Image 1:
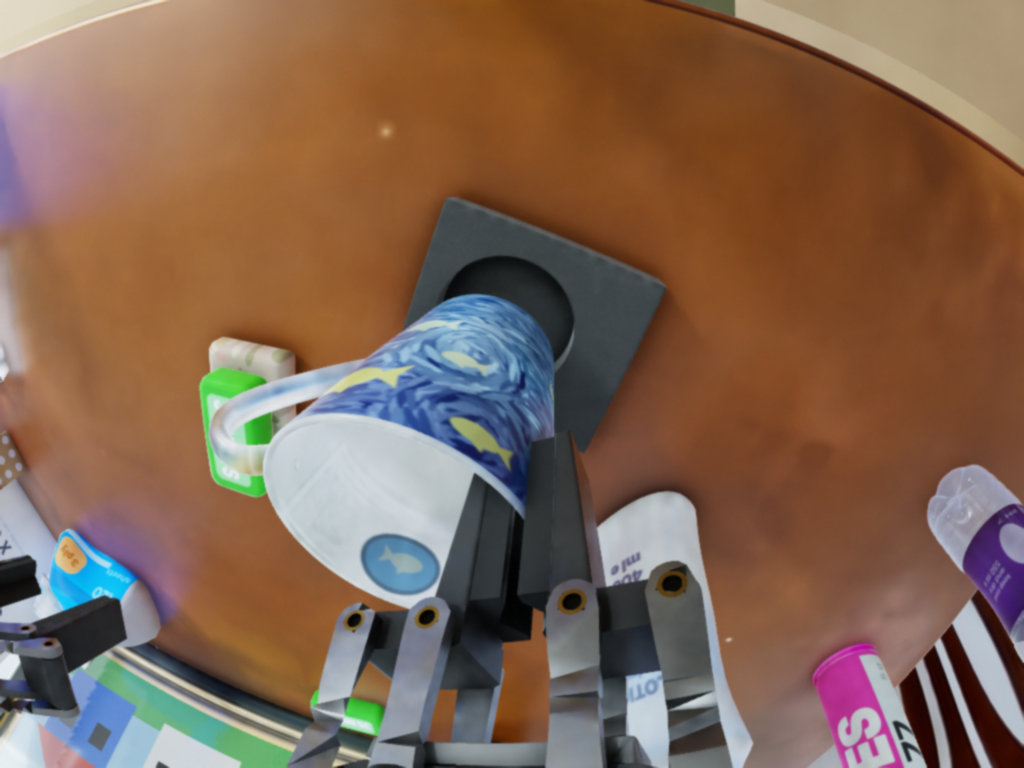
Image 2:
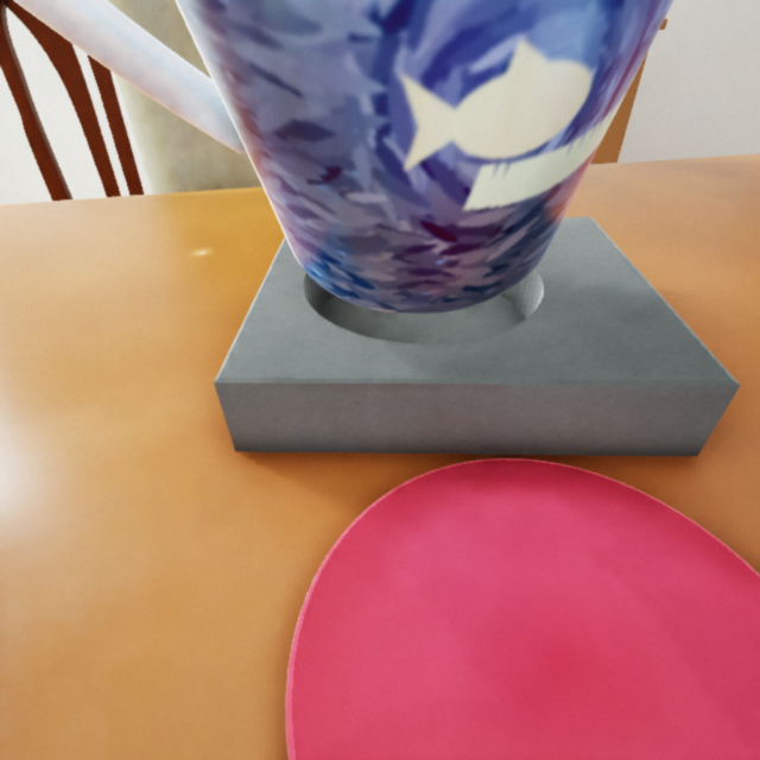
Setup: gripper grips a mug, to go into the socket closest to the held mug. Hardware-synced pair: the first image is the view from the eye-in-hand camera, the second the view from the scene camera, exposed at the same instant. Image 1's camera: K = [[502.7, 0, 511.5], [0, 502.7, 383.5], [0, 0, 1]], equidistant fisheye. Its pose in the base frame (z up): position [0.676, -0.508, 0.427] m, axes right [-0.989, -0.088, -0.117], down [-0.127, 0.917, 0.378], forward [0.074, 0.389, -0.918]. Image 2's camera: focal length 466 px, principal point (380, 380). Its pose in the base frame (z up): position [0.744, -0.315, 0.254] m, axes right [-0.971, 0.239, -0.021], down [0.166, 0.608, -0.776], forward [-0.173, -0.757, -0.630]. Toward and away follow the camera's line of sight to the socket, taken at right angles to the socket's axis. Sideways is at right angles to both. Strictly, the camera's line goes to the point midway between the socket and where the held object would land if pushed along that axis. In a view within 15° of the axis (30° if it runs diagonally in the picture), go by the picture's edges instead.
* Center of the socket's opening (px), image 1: (502, 326)
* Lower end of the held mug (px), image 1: (485, 354)
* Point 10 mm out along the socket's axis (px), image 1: (500, 332)
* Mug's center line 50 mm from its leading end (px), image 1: (452, 421)
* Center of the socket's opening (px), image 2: (421, 276)
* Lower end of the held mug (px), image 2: (417, 228)
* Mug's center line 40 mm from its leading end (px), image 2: (419, 48)
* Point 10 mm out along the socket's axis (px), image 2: (422, 245)
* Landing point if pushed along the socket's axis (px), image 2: (415, 293)
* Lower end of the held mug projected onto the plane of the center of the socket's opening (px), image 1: (492, 342)
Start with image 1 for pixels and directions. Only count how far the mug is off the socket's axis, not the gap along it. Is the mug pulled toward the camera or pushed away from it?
pushed
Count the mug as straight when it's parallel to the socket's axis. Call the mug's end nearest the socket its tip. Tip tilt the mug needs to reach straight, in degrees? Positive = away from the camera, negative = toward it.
+14°
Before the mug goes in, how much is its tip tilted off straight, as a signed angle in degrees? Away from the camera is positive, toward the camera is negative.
-14°
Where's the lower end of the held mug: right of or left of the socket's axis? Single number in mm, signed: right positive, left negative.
-1.1
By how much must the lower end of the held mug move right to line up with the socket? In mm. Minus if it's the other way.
1.1
